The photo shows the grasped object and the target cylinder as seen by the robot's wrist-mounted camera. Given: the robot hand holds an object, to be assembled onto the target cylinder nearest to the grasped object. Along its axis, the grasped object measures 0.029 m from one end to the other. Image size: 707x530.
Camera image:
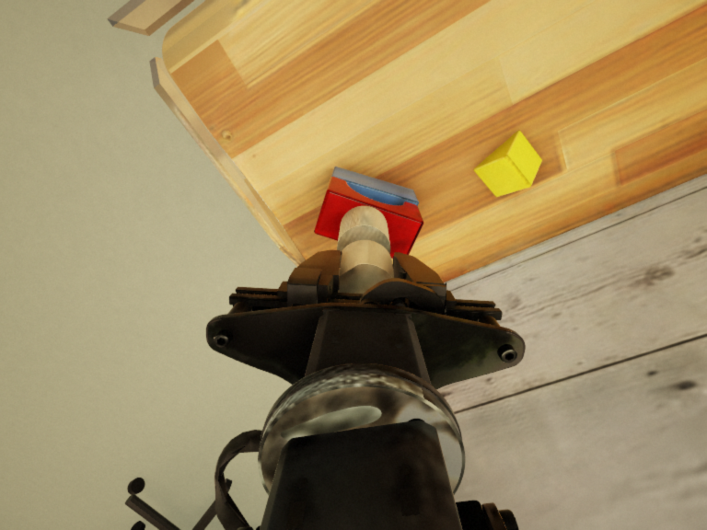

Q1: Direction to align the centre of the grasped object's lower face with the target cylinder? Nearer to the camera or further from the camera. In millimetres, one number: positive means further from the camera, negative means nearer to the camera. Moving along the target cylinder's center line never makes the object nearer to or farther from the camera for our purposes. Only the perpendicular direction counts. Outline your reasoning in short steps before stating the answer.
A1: Leading end at (364,265), target cylinder at (363,250)
Gap along the axis ≈ 7.3 mm
Pushed straight on, it lands at (364,258)
Its miss has a component of 8.4 px further from the camera
Scale that way ≈ 1.68 px/mm
Offset = 8.4 / 1.68 = 5.0 mm
So: -5.0

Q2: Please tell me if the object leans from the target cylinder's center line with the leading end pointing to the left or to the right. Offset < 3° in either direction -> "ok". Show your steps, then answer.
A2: Leading end at (364,265)
20 mm back along its center line: (364,283)
If it were straight, that would be at (364,286)
The difference has a component of 0.2 px to the left
At about 2.17 px/mm, that's 0.2 / 2.17 = 0.1 mm
Its back end leans asin(0.1 / 20) = 0° that way
So: ok

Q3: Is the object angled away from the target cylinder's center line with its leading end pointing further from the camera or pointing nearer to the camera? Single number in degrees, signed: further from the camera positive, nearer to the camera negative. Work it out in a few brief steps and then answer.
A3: Leading end at (364,265)
20 mm back along its center line: (364,283)
If it were straight, that would be at (364,286)
The difference has a component of 3.0 px nearer to the camera
At about 1.83 px/mm, that's 3.0 / 1.83 = 1.6 mm
Its back end leans asin(1.6 / 20) = 5° that way, so its leading end points further from the camera
So: 5
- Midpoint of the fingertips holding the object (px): (364,270)
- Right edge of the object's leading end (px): (392,265)
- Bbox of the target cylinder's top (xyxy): [336, 225, 390, 273]
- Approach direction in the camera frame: [0.03, -0.49, 0.87]
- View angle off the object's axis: 24°
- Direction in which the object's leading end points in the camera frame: [0.03, -0.41, 0.91]
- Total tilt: 5°
